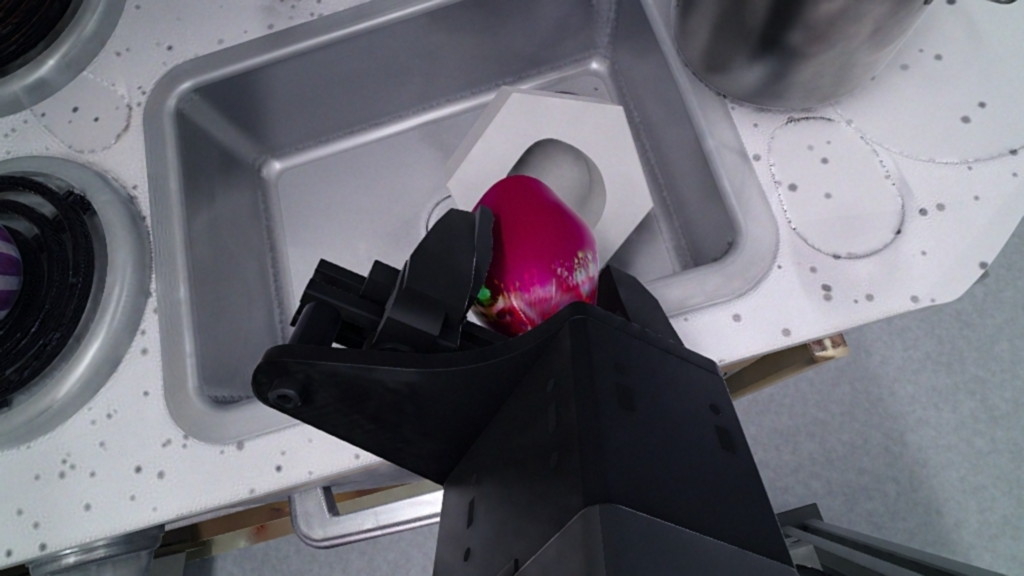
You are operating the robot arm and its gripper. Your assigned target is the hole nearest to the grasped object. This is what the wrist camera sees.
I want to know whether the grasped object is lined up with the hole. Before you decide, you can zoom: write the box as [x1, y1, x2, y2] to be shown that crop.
[310, 70, 650, 410]
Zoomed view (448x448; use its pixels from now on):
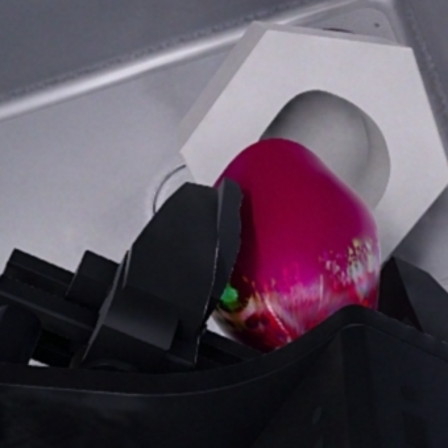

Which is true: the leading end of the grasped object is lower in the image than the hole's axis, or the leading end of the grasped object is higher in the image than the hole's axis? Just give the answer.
Higher

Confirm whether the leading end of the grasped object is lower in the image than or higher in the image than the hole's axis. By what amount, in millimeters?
Higher, 2 mm

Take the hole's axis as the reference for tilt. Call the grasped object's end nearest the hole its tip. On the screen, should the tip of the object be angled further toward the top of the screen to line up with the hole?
No

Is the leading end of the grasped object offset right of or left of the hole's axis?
Left
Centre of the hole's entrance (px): (321, 166)
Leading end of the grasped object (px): (285, 228)
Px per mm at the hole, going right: 3.3
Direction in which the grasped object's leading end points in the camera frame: [0.00, -0.54, 0.84]
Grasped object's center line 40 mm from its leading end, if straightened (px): (321, 301)
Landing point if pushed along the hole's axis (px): (252, 163)
